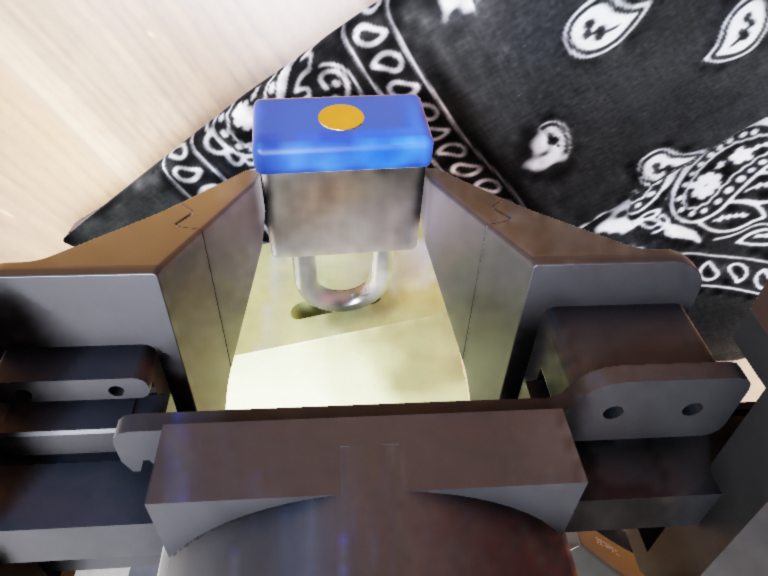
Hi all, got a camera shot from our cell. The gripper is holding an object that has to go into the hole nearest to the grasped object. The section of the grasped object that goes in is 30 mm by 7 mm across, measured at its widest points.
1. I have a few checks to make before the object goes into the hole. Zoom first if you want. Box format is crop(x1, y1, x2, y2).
crop(170, 110, 480, 420)
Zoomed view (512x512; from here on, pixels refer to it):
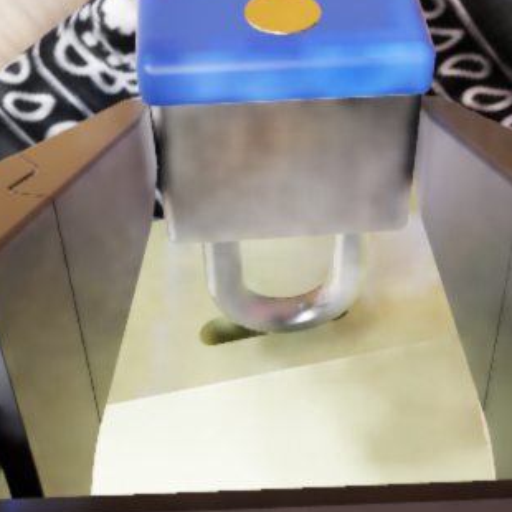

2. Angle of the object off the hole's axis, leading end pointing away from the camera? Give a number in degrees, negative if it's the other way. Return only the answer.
14

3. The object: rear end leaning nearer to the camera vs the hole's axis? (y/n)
Yes

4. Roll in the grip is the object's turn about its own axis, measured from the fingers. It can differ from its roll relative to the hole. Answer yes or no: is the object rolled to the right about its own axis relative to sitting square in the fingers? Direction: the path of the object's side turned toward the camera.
Yes

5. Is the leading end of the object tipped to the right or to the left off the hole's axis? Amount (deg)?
12 degrees left

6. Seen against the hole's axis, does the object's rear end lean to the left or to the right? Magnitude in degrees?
12 degrees right

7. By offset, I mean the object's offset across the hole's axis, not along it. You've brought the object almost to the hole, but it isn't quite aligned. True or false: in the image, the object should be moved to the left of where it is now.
True

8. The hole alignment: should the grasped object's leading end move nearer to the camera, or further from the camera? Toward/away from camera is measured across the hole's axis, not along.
Further

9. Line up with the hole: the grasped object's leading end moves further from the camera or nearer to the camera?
Further

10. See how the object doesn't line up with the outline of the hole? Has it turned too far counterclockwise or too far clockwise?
counterclockwise

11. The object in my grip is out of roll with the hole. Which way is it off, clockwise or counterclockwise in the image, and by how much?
Counterclockwise, by 4°.

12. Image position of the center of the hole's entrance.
[274, 319]

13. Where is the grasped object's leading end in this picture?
[287, 327]

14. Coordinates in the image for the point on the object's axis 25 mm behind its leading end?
[286, 236]

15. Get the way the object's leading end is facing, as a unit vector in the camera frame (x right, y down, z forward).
[-0.04, 0.67, 0.74]

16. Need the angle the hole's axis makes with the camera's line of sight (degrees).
53

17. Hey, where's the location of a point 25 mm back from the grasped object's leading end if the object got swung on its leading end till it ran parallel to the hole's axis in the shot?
[251, 223]

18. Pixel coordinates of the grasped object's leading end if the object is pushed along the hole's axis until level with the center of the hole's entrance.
[290, 335]
